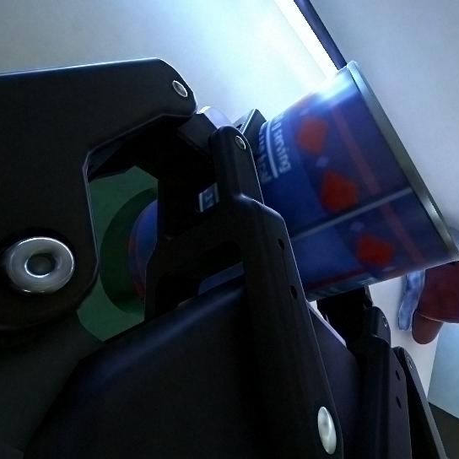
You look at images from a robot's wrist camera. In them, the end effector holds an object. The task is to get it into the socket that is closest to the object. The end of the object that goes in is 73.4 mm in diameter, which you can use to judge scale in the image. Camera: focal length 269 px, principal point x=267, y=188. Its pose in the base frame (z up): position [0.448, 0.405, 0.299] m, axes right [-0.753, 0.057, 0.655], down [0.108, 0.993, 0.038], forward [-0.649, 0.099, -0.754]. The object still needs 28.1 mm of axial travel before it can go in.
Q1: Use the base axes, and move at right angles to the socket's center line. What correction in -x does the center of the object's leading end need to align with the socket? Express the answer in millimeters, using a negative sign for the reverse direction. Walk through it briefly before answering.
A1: Move down in the image ≈ -2.0 mm, along [0.43, 0.89, 0.13]
Move away from the camera ≈ 3.4 mm, along [-0.86, 0.45, -0.26]
x: -2.0 × 0.43 + 3.4 × -0.86 = -3.8 mm
Answer: 3.8
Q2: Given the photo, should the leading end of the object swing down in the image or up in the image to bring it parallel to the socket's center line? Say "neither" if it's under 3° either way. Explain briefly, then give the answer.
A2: Leading end at x=193, y=258
50 mm back along its center line: x=265, y=223
If it were straight, that would be at x=272, y=274
The difference has a component of 48.1 px up in the image
At about 2.27 px/mm, that's 48.1 / 2.27 = 21.2 mm
Its back end leans asin(21.2 / 50) = 25° that way, so its leading end points down in the image
Answer: Up
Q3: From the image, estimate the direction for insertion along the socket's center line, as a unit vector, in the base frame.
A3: [0.29, 0.00, -0.96]
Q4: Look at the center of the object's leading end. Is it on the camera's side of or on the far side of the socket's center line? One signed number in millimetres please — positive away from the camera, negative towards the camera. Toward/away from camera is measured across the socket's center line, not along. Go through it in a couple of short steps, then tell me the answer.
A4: Leading end at x=193, y=258, socket at x=166, y=248
Gap along the axis ≈ 28.1 mm
Pushed straight in, it lands at x=160, y=251
Its miss has a component of 4.6 px towards the camera
Scale that way ≈ 1.37 px/mm
Offset = 4.6 / 1.37 = 3.4 mm
Answer: -3.4
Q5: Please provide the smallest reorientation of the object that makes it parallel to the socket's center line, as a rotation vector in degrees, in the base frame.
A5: [-25, 5, -7]
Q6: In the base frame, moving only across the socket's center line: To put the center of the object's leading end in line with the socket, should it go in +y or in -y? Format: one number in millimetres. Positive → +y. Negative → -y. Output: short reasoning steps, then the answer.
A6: Move down in the image ≈ -2.0 mm, along [0.43, 0.89, 0.13]
Move away from the camera ≈ 3.4 mm, along [-0.86, 0.45, -0.26]
y: -2.0 × 0.89 + 3.4 × 0.45 = -0.3 mm
Answer: -0.3
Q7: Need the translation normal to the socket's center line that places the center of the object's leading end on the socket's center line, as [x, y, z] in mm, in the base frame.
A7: [-3.7, -0.3, -1.1]
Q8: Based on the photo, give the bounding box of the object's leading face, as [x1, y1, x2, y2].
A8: [126, 196, 240, 333]
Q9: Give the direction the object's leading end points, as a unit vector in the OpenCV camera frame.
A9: [-0.78, 0.43, 0.45]
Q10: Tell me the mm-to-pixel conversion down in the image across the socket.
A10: 1.7
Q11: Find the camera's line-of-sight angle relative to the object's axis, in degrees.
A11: 43°
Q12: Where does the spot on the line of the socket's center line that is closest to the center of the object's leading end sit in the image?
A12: x=198, y=255
